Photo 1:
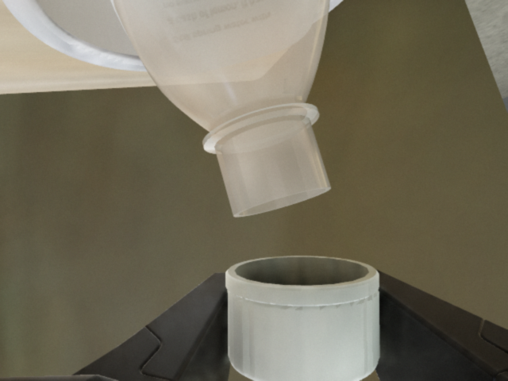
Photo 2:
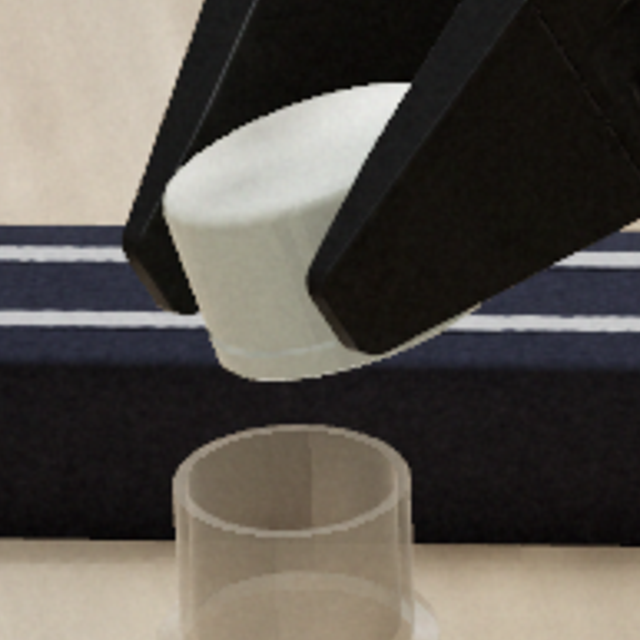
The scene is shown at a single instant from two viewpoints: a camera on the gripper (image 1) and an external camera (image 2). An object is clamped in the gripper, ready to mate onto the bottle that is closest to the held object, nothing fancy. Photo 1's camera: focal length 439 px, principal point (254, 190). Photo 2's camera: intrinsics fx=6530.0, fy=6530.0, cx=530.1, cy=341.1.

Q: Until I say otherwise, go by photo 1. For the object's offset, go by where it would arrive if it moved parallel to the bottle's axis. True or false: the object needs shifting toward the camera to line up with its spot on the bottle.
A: False
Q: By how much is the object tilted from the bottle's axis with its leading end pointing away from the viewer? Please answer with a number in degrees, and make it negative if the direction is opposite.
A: -10
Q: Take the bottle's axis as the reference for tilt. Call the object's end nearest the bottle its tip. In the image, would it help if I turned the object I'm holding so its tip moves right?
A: No
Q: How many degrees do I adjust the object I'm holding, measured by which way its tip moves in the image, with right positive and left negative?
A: -15°
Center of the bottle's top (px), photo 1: (282, 202)
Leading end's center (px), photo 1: (300, 269)
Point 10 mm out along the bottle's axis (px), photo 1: (293, 242)
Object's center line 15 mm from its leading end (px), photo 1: (301, 337)
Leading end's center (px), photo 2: (365, 308)
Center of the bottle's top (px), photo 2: (291, 479)
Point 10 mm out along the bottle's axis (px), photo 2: (288, 394)
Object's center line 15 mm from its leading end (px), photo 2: (318, 181)
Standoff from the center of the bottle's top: 16.0 mm
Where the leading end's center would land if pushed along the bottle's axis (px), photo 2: (369, 444)
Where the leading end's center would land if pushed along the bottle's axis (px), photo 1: (280, 198)
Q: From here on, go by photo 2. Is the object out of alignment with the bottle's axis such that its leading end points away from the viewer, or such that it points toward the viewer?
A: Toward
